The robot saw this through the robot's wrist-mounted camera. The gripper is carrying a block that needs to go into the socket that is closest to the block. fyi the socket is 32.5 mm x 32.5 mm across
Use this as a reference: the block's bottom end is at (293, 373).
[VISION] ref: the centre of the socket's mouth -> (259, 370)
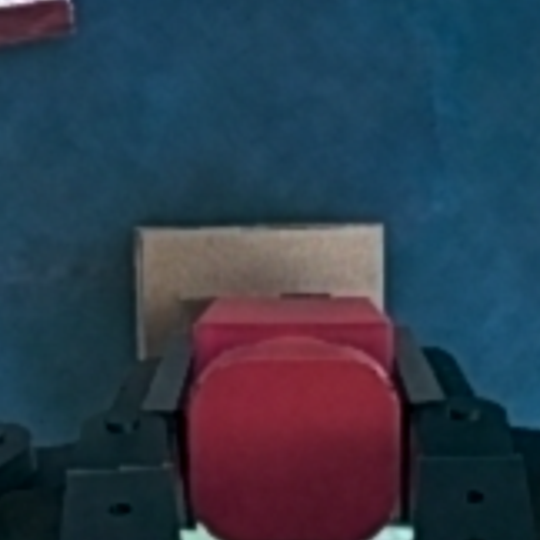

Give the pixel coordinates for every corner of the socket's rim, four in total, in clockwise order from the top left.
(181, 298), (330, 292), (334, 435), (187, 447)
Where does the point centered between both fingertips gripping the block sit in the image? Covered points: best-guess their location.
(293, 389)
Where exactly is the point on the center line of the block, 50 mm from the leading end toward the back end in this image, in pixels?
(293, 441)
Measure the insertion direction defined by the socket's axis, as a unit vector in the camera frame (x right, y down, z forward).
[-0.23, 0.11, 0.97]
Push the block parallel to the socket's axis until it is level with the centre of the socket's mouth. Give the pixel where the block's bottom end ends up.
(284, 365)
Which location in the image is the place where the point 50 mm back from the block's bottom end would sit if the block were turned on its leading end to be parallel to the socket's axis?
(369, 434)
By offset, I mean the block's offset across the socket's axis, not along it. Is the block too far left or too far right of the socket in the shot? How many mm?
Right, 5 mm
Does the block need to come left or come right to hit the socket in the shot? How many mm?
Left, 5 mm
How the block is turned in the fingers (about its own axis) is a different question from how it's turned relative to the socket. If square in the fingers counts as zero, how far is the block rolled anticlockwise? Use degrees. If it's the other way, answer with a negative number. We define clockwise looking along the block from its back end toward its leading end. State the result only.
-1.8
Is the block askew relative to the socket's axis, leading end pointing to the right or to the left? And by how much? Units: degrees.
Right, 12.8°
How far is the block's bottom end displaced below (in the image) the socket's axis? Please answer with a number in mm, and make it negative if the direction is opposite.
-1
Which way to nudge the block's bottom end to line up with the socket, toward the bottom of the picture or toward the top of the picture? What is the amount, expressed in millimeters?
Down, 1 mm
